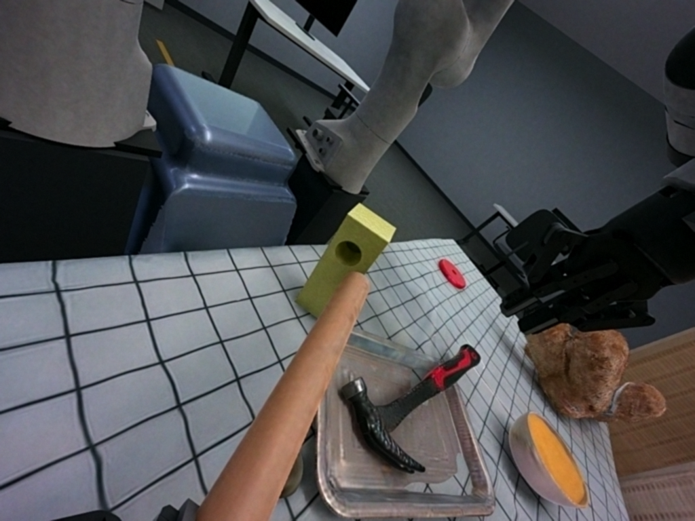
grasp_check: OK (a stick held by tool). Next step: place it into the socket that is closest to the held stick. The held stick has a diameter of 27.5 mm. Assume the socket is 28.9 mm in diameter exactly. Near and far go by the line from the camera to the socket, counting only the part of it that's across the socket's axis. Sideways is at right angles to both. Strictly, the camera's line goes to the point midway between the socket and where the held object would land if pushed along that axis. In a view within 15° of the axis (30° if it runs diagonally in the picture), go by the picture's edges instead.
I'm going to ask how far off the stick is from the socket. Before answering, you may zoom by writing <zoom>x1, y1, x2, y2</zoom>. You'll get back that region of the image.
<zoom>280, 190, 450, 360</zoom>
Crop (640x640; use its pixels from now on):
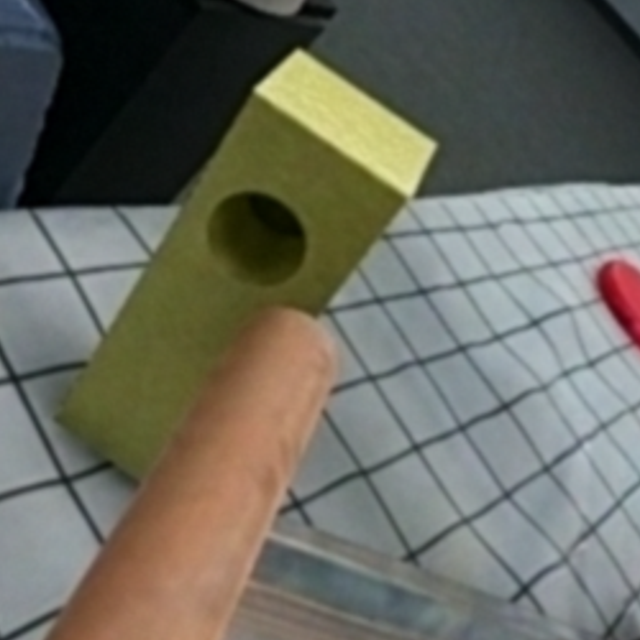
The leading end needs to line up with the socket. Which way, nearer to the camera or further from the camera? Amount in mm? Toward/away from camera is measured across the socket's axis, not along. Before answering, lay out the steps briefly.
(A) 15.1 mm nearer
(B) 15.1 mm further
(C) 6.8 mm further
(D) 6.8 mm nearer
Leading end at (287, 351), socket at (255, 240)
Gap along the axis ≈ 27.3 mm
Pushed straight in, it lands at (315, 303)
Its miss has a component of 21.0 px further from the camera
Scale that way ≈ 3.07 px/mm
Offset = 21.0 / 3.07 = 6.8 mm
Answer: D
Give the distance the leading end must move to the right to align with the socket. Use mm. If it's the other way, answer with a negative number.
-23.4
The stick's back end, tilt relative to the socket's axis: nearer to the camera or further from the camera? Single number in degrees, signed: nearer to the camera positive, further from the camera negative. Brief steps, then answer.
Leading end at (287, 351)
50 mm back along its center line: (224, 471)
If it were straight, that would be at (222, 467)
The difference has a component of 2.9 px further from the camera
At about 3.48 px/mm, that's 2.9 / 3.48 = 0.8 mm
Its back end leans asin(0.8 / 50) = 1° that way, so its leading end points nearer to the camera
Answer: -1
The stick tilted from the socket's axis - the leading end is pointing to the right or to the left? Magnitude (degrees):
left, 1°
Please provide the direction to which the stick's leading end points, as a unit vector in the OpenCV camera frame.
[0.30, -0.45, 0.84]
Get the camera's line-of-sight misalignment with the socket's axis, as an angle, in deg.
31°
